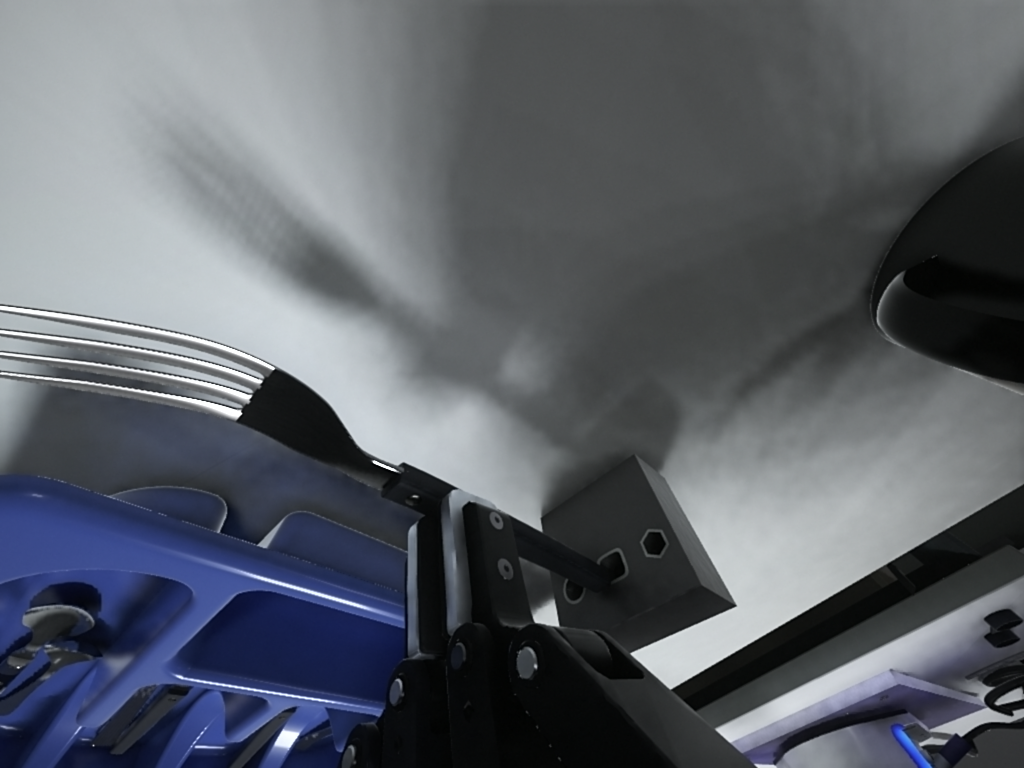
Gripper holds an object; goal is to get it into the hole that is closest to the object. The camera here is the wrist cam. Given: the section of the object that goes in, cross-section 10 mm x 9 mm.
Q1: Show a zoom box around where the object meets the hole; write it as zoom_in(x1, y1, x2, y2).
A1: zoom_in(520, 500, 640, 620)
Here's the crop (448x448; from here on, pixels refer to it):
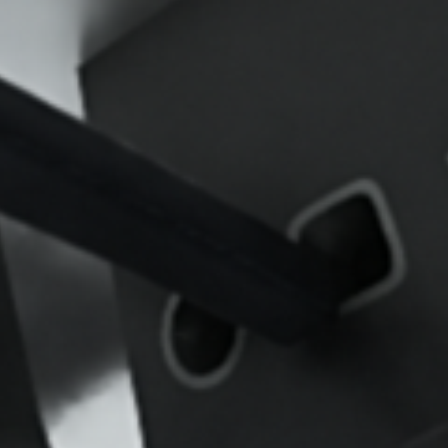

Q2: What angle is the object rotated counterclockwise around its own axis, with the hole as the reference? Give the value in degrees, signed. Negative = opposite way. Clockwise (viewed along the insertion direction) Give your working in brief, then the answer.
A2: Across its leading end, its midline runs from [293, 265] to [314, 338]
Matched to the hole, that would run from [293, 265] to [315, 338]
So it's rolled about 1° clockwise
Answer: -1

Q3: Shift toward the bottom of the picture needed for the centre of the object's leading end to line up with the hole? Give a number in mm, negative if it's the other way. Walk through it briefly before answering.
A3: Leading end at [304, 301], hole at [344, 248]
Gap along the axis ≈ 1.1 mm
Pushed straight in, it lands at [309, 303]
Its miss has a component of 65.5 px toward the bottom of the picture
Scale that way ≈ 8.87 px/mm
Offset = 65.5 / 8.87 = 7.4 mm
Answer: -7.4

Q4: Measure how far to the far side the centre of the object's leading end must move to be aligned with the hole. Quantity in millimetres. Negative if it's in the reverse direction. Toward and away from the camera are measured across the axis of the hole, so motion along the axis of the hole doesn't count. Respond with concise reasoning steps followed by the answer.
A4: Leading end at [304, 301], hole at [344, 248]
Gap along the axis ≈ 1.1 mm
Pushed straight in, it lands at [309, 303]
Its miss has a component of 16.1 px to the far side
Scale that way ≈ 7.2 px/mm
Offset = 16.1 / 7.2 = 2.2 mm
Answer: -2.2

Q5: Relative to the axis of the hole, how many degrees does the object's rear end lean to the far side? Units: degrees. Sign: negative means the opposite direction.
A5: -1
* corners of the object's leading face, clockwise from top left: [262, 282], [325, 248], [348, 321], [282, 355]
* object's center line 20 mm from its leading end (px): [200, 252]
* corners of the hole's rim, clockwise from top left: [292, 227], [368, 183], [399, 272], [319, 315]
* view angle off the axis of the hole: 37°
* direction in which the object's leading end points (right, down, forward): [0.71, 0.54, 0.46]
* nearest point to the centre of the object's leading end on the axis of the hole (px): [338, 245]
